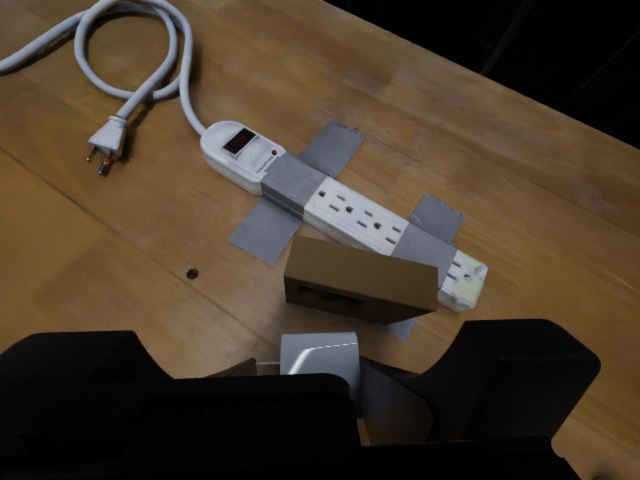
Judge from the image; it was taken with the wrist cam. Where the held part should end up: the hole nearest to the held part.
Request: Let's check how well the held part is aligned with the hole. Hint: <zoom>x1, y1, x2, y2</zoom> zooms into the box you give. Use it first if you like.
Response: <zoom>250, 240, 420, 410</zoom>
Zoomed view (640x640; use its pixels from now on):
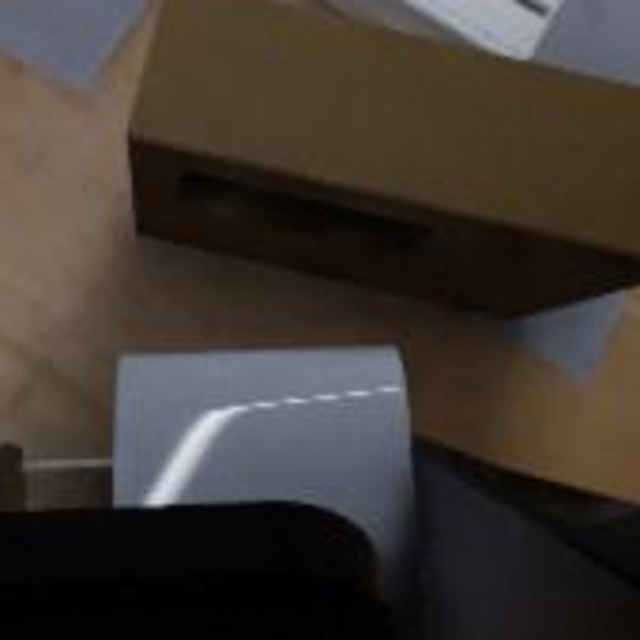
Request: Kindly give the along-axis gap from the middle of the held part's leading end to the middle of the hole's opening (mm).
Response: 23
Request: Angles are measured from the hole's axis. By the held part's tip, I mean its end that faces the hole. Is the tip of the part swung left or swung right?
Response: It's swung left.
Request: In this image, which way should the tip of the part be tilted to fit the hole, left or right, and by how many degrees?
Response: Right, 14 degrees
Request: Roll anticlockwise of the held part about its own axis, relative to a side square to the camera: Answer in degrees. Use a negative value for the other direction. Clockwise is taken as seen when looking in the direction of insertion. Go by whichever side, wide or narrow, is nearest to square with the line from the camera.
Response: -3
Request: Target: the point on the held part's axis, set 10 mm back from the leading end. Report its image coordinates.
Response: [259, 421]
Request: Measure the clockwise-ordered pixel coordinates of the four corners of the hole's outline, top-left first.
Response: [181, 169], [438, 229], [398, 256], [177, 205]
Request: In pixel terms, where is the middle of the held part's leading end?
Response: [256, 352]
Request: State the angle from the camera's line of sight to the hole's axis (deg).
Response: 78
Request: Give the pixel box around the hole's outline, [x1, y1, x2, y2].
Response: [177, 169, 438, 256]
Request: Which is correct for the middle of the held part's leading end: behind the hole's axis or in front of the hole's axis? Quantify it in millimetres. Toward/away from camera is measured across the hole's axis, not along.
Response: Unclear from this view: somewhere between 14 mm in front and 1 mm in front. A closer look or another angle would help.
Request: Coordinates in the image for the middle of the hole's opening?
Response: [298, 216]
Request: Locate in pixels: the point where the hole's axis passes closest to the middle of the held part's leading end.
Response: [270, 358]
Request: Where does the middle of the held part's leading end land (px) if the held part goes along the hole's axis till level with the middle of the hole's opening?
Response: [286, 206]
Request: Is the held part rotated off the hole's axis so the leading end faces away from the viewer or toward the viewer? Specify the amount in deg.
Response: 1° toward
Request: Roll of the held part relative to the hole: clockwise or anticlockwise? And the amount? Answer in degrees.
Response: 3° anticlockwise
